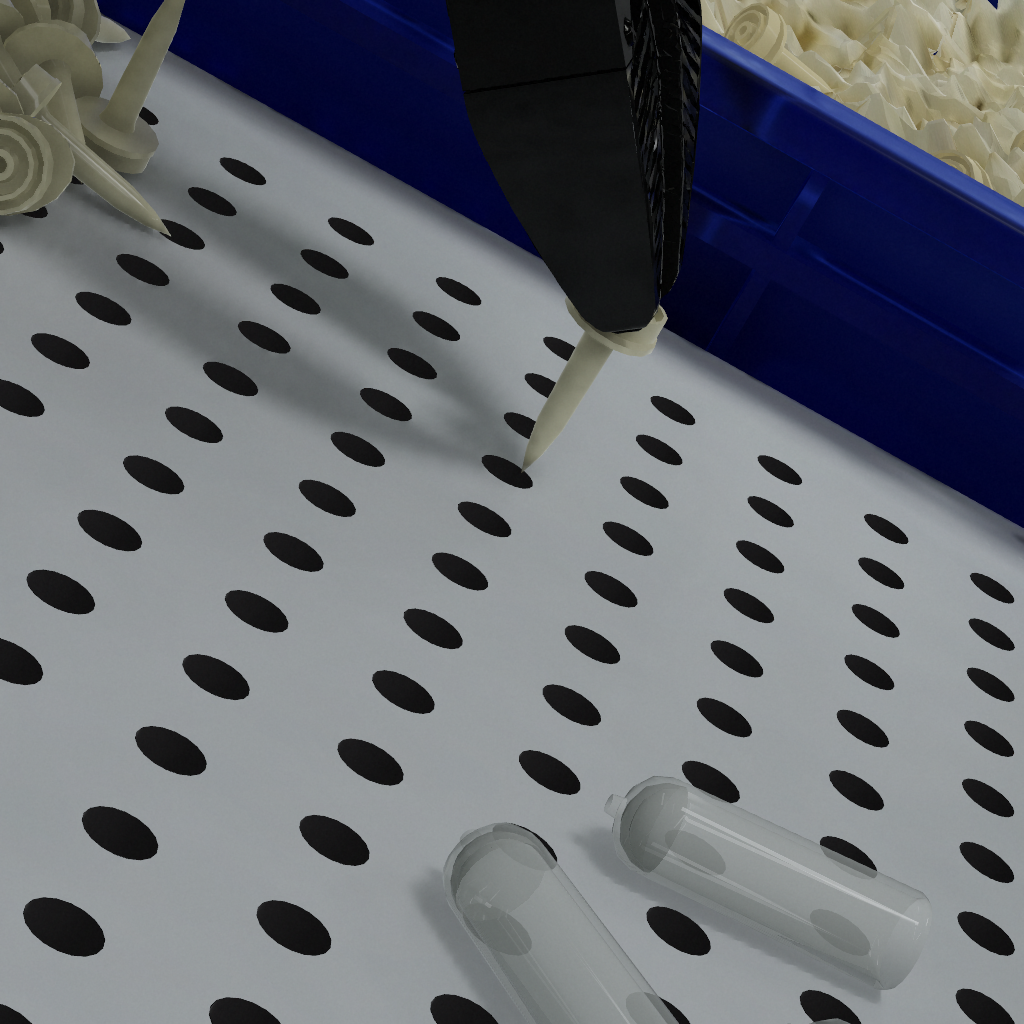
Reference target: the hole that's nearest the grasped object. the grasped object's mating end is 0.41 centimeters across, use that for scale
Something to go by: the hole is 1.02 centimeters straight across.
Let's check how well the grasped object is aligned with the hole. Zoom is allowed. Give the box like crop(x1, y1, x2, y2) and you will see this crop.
crop(420, 320, 660, 560)
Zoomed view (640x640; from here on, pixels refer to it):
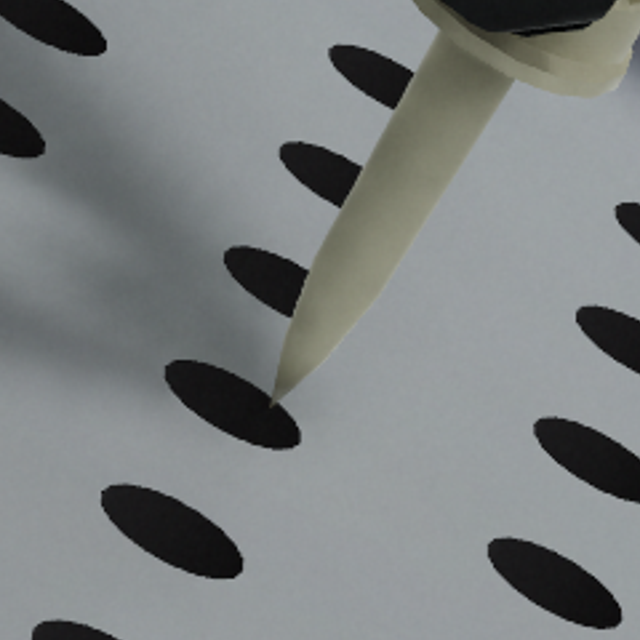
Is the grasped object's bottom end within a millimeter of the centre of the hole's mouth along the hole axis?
Yes
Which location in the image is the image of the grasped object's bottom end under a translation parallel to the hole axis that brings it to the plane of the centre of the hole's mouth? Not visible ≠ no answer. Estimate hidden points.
[267, 413]
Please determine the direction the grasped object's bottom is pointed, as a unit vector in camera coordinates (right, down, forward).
[-0.47, 0.80, 0.38]
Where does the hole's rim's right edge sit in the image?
[300, 443]
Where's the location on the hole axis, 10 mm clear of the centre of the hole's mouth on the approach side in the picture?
[302, 281]
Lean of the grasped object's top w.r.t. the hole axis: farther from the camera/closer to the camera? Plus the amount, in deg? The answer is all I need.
0.6° closer
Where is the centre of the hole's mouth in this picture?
[232, 404]
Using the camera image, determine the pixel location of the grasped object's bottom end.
[269, 408]
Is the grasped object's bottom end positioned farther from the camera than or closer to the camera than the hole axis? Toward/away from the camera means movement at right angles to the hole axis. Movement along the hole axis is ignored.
Farther
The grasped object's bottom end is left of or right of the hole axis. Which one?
Right
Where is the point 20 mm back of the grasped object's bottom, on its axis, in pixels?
[413, 163]
